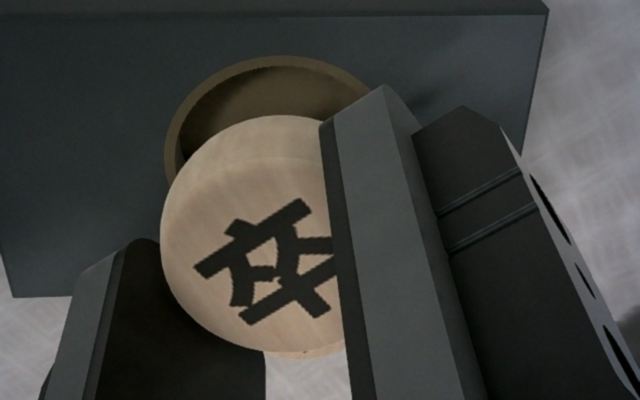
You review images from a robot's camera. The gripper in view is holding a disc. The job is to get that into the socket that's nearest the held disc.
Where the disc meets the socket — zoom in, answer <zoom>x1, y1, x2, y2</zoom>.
<zoom>100, 0, 480, 380</zoom>
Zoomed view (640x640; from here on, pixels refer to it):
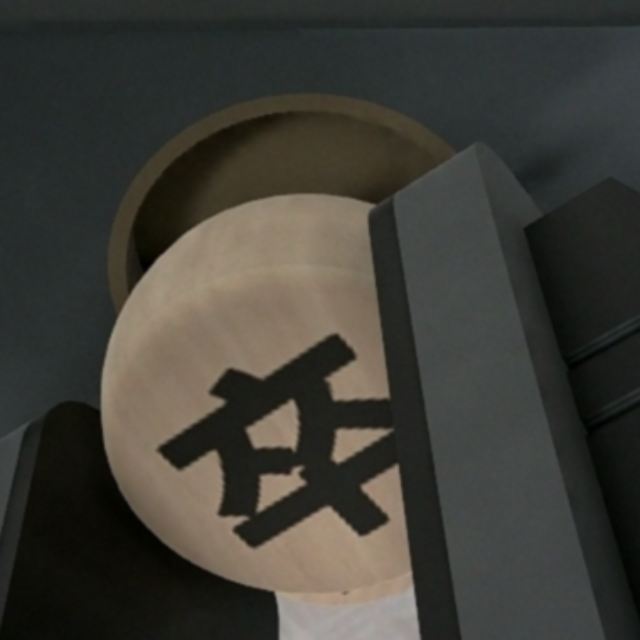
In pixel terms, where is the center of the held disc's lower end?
[314, 350]
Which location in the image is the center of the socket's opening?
[306, 275]
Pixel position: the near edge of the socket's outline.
[296, 110]
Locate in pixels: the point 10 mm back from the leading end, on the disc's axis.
[304, 445]
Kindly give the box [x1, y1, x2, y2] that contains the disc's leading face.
[131, 184, 498, 494]
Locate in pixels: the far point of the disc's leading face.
[322, 494]
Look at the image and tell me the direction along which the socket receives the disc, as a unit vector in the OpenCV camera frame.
[-0.07, -0.57, 0.82]
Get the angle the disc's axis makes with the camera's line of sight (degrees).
33.1
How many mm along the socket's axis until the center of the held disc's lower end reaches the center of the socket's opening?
11 mm
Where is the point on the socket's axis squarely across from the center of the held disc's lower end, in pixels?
[311, 362]
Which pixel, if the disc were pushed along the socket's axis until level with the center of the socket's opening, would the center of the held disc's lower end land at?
[308, 265]
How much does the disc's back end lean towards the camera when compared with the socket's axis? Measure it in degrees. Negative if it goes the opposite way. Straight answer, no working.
2.4
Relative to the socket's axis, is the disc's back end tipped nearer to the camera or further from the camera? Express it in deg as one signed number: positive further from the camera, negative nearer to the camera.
-2.4
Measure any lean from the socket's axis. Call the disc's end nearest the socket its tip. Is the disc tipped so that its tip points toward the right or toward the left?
Its tip points toward the right.
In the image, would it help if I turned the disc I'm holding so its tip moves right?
No
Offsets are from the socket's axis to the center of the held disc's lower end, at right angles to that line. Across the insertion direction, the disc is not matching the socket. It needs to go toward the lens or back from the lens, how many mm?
Back from the lens, 1 mm.
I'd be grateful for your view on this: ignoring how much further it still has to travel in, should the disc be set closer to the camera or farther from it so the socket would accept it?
farther
